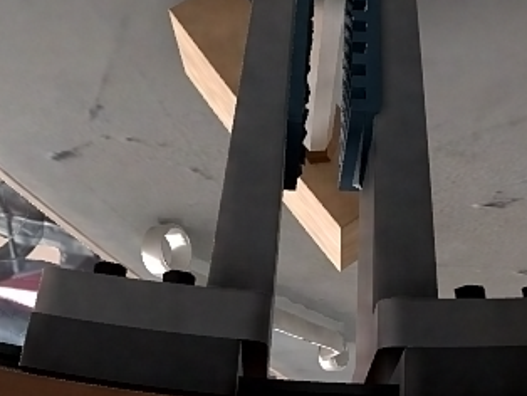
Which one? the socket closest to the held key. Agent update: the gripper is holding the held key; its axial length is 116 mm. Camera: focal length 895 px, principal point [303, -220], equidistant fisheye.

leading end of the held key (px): [316, 138]
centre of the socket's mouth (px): [318, 147]
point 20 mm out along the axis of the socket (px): [317, 110]
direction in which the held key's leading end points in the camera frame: [-0.03, 0.78, 0.63]
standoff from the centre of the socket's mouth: 6 mm
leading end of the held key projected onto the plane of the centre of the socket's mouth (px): [316, 149]
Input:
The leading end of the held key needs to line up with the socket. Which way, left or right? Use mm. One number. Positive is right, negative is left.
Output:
1
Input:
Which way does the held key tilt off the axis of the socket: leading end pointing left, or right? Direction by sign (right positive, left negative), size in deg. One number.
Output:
-4
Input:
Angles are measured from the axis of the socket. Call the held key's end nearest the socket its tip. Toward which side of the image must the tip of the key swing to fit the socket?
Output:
Right
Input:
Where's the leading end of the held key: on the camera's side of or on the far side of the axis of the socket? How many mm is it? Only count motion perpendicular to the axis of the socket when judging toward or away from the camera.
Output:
0 mm
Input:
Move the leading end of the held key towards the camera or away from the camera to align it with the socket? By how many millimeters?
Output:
0 mm
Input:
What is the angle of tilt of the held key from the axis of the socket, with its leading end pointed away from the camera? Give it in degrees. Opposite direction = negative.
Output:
-3
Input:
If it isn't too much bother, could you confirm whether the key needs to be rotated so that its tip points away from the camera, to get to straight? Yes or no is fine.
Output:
Yes
